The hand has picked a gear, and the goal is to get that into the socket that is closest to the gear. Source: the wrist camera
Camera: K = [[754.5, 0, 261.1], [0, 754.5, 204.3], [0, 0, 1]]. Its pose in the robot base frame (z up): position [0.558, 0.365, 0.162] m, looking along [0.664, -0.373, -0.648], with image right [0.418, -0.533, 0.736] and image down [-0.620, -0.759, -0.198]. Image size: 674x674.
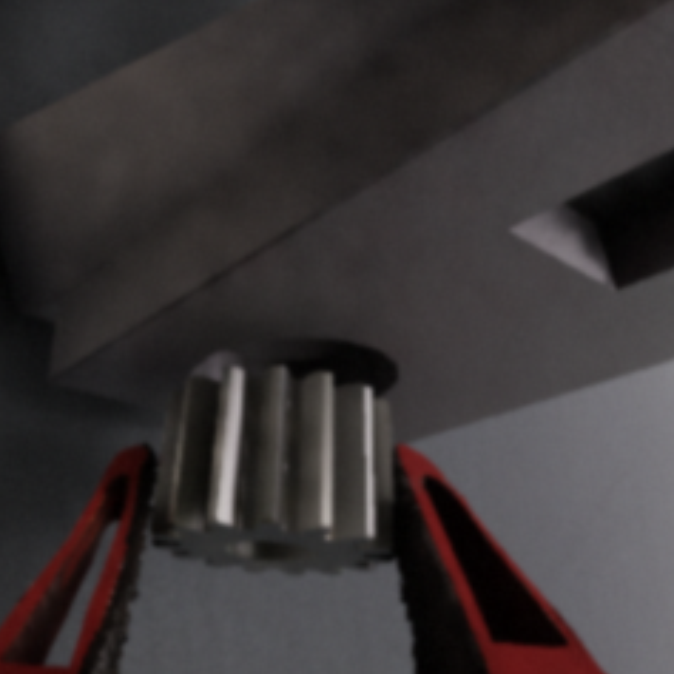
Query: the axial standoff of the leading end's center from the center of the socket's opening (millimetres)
9.3
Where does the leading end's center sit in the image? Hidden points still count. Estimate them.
[279, 409]
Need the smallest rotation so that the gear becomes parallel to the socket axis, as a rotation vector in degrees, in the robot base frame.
[0, 3, 4]
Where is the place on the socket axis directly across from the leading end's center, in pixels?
[296, 424]
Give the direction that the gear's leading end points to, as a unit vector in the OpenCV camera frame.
[0.06, -0.81, 0.58]
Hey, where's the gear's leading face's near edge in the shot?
[276, 363]
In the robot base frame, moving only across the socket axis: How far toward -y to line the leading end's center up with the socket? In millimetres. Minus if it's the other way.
8.7
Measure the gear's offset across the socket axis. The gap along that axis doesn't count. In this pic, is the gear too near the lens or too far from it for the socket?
Too near
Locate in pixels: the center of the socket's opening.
[294, 380]
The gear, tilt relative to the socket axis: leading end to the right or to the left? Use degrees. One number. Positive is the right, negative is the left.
5
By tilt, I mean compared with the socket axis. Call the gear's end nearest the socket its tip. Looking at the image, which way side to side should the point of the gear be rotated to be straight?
Left
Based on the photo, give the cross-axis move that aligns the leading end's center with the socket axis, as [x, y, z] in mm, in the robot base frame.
[3.4, -8.7, -3.2]
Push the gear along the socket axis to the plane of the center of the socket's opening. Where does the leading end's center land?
[277, 363]
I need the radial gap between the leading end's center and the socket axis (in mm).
9.9
